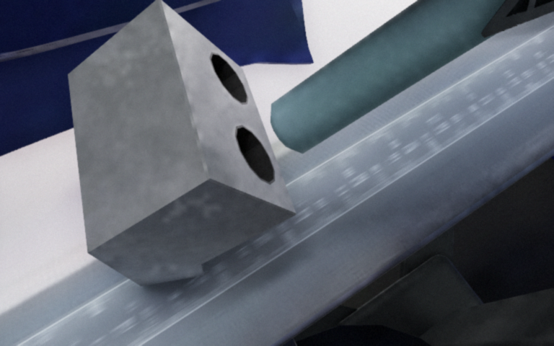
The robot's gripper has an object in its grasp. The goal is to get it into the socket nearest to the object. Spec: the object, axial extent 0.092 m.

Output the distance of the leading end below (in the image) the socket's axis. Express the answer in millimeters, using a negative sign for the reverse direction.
-1.6

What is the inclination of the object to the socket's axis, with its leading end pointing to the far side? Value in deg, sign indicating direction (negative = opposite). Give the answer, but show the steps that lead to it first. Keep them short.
Leading end at [281, 132]
50 mm back along its center line: [437, 30]
If it were straight, that would be at [438, 36]
The difference has a component of 2.0 px to the near side
At about 0.58 px/mm, that's 2.0 / 0.58 = 3.4 mm
Its back end leans asin(3.4 / 50) = 4° that way, so its leading end points to the far side
Answer: +4

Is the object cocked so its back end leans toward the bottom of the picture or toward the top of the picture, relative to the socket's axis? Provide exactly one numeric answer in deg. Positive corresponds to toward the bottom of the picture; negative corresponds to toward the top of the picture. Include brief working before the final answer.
Leading end at [281, 132]
50 mm back along its center line: [437, 30]
If it were straight, that would be at [438, 36]
The difference has a component of 5.4 px toward the top of the picture
At about 3.89 px/mm, that's 5.4 / 3.89 = 1.4 mm
Its back end leans asin(1.4 / 50) = 2° that way, so its leading end points toward the bottom of the picture
Answer: -2
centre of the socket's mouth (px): [255, 154]
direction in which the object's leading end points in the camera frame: [-0.79, 0.48, 0.39]
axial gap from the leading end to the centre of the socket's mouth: 12.0 mm
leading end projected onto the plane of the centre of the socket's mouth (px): [250, 151]
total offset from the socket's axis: 3.4 mm
